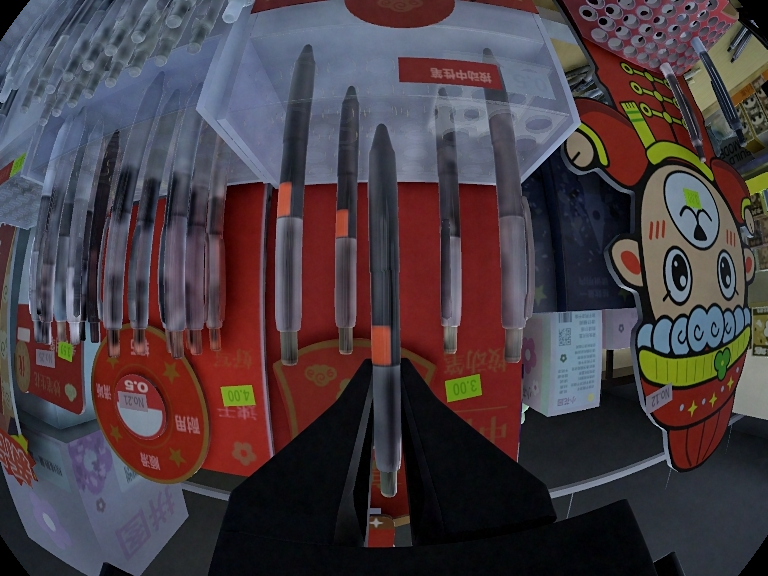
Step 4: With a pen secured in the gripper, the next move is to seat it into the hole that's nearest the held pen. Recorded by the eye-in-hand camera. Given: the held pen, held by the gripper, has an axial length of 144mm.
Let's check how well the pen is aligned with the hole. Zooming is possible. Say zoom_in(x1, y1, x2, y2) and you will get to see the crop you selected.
zoom_in(310, 70, 440, 200)
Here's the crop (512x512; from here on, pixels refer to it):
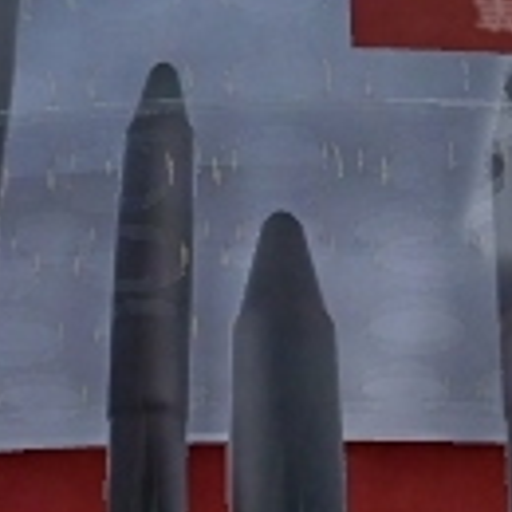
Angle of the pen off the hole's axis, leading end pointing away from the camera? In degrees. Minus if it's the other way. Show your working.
If it were straight, the pen would be seen about 55° from end-on
It's seen about 57° from end-on
Its rear end leans 57 - 55 = 2° away from the camera, so its leading end points towards the camera
Answer: -2
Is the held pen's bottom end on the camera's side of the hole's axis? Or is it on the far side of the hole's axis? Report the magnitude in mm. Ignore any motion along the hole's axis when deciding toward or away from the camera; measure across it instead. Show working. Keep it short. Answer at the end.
Leading end at (281, 216), hole at (277, 173)
Gap along the axis ≈ 6.4 mm
Pushed straight in, it lands at (280, 167)
Its miss has a component of 5.9 px towards the camera
Scale that way ≈ 5.67 px/mm
Offset = 5.9 / 5.67 = 1.0 mm
Answer: camera's side, 1.0 mm
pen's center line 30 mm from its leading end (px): (286, 490)
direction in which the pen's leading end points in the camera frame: [-0.02, -1.00, 0.05]
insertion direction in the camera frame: [-0.01, -1.00, 0.10]
